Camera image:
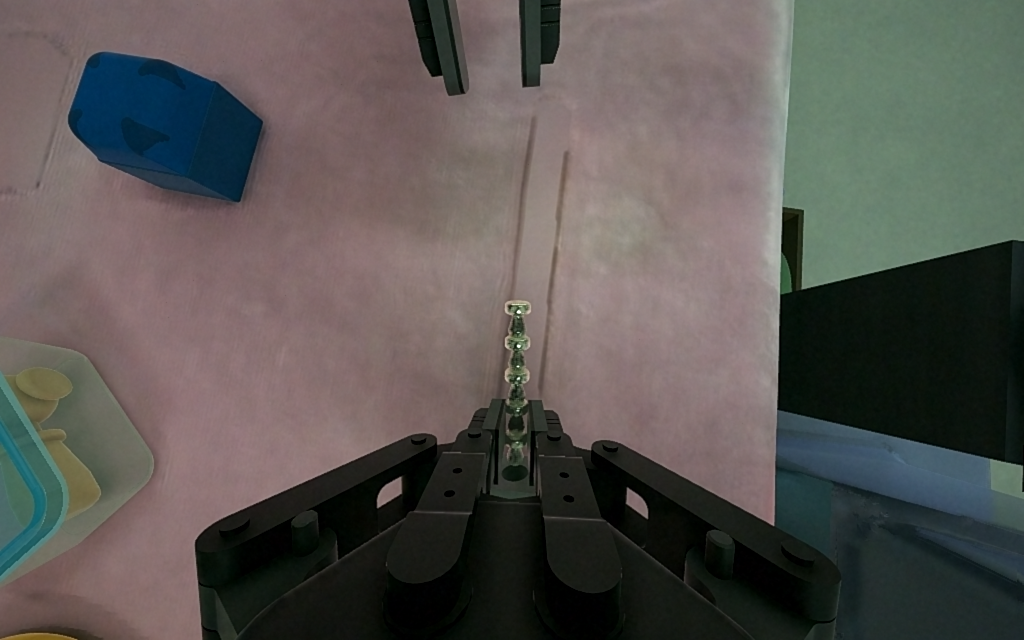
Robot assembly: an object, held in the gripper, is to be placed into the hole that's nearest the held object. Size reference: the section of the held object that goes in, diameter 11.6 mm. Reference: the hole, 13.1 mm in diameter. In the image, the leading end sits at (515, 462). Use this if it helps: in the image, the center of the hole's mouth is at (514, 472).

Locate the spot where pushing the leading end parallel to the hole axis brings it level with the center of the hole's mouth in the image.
(515, 466)
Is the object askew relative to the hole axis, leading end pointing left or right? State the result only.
Left
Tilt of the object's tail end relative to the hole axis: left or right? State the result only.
Right
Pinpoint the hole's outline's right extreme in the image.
(528, 471)
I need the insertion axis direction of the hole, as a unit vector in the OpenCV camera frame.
[0.07, 0.99, 0.15]
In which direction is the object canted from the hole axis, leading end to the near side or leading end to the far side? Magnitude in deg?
Far side, 4°
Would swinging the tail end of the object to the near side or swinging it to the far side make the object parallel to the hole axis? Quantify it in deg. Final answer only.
Far side, 4°
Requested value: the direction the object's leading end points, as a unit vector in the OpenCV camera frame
[-0.01, 0.98, 0.21]
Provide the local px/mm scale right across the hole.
2.1
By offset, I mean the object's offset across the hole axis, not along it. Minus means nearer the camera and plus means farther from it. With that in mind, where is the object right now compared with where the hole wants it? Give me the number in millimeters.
+5.0 mm
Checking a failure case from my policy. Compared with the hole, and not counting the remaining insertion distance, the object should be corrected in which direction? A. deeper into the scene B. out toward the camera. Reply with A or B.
B
